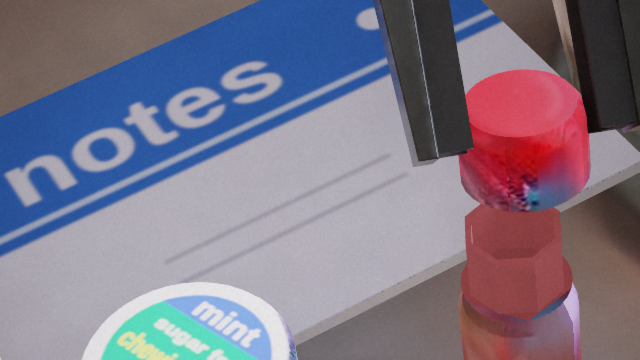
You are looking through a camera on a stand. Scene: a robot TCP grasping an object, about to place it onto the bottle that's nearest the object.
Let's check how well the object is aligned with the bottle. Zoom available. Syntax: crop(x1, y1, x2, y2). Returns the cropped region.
crop(330, 40, 640, 350)
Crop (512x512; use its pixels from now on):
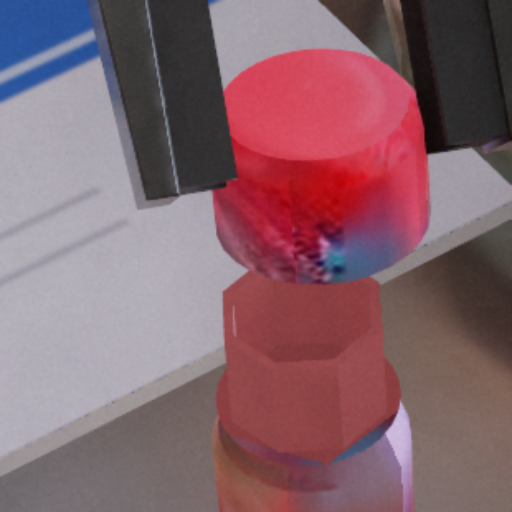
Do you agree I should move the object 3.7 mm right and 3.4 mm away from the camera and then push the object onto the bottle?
Not yet. That move goes the wrong way. Swing the object's rear end 7° towards the camera, pivoting on its lower end. Shift the object 3.7 mm left and 3.4 mm away from the camera. Then push it straight on.
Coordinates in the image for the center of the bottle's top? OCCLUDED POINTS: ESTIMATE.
(301, 310)
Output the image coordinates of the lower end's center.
(322, 219)
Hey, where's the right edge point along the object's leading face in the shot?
(430, 211)
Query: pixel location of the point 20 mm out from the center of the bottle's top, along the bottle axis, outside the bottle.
(294, 209)
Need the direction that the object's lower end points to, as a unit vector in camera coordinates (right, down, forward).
[0.12, 0.78, 0.61]
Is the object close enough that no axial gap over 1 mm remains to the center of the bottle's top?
No
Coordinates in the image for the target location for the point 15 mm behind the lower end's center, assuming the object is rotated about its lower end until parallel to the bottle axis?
(317, 138)
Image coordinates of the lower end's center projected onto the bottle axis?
(294, 203)
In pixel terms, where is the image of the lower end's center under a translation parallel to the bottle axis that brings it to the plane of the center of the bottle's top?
(329, 326)
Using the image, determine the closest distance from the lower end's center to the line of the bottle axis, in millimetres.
5.0
